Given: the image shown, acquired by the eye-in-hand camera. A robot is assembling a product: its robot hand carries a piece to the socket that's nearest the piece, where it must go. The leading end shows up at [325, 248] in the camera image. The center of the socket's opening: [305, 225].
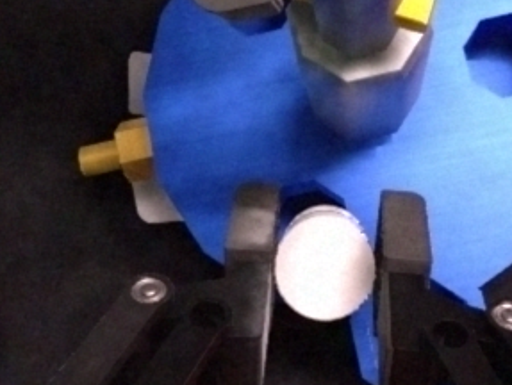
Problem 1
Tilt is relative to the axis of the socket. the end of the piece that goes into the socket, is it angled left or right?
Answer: left
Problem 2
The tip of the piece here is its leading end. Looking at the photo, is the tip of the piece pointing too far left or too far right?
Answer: It's pointing too far left.
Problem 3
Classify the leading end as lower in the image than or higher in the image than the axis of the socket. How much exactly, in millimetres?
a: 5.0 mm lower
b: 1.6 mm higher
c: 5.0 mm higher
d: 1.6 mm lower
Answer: a
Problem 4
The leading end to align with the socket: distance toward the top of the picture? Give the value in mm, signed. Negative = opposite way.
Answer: 5.0
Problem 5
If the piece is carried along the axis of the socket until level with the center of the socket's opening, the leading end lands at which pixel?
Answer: [325, 248]
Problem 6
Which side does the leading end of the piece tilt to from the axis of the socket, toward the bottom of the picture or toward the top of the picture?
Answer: Up
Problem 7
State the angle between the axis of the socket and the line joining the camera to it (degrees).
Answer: 6
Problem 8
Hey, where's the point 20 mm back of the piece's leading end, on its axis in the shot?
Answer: [325, 260]
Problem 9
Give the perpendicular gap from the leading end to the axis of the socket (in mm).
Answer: 6.6
